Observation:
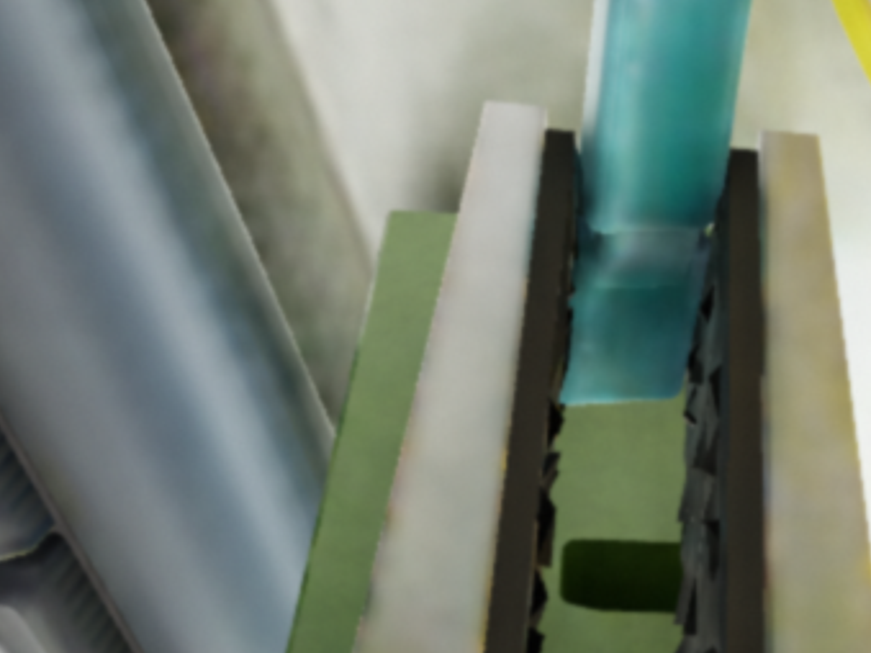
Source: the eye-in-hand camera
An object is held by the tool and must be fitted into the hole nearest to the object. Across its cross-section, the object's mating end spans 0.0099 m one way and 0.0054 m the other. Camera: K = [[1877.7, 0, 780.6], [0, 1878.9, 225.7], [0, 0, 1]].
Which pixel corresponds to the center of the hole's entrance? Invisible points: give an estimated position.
[638, 575]
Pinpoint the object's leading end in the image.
[611, 386]
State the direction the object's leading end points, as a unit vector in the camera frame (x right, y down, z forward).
[-0.16, 0.82, 0.55]
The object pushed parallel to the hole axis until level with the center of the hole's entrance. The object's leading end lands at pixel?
[601, 575]
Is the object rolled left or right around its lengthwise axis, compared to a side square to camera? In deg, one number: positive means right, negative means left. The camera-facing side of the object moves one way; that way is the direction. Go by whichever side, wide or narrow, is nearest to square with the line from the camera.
15
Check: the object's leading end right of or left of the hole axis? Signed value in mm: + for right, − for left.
-3
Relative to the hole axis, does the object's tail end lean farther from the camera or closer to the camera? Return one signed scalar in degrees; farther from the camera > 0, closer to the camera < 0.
1
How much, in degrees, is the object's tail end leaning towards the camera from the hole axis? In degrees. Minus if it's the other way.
-1
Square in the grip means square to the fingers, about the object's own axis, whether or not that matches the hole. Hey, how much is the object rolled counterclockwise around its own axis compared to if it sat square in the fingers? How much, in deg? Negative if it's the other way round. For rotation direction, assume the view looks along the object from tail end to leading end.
13
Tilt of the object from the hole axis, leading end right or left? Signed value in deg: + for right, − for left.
-4
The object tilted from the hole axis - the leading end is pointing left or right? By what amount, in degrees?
Left, 4 degrees
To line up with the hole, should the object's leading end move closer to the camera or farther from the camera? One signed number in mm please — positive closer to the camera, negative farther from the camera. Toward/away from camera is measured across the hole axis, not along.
0
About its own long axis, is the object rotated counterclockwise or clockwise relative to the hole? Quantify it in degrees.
Counterclockwise, 12 degrees
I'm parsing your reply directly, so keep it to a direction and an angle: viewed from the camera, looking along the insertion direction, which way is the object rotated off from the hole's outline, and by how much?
counterclockwise 12°
